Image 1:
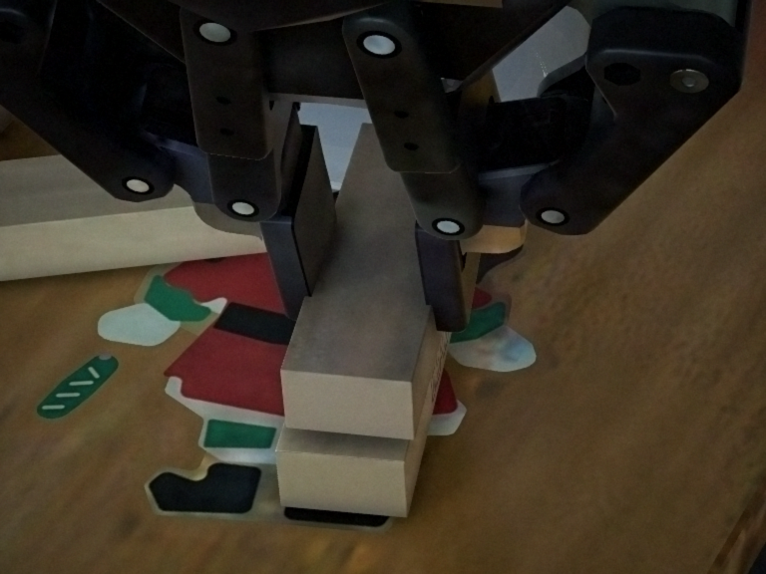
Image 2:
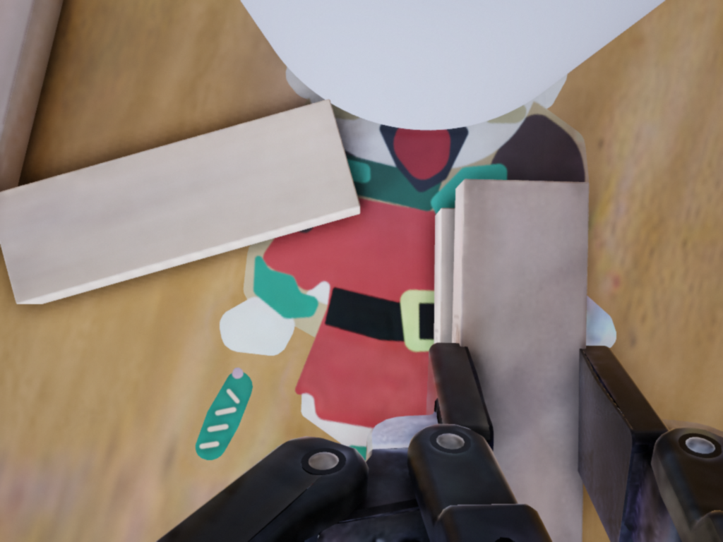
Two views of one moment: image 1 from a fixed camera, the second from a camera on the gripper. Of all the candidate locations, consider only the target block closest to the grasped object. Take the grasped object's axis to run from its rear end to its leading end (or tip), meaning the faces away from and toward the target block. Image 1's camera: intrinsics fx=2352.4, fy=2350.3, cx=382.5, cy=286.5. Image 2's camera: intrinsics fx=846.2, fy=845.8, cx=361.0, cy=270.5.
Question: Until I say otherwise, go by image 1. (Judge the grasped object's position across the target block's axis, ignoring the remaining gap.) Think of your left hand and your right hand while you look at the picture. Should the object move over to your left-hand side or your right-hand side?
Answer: It should move over to the left-hand side.
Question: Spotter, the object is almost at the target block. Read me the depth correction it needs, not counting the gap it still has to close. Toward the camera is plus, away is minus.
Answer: +2.7 mm
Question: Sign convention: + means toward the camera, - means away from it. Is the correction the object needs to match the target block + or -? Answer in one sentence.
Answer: The correction is +.
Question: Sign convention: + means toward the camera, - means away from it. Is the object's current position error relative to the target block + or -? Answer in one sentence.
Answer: The error is -.
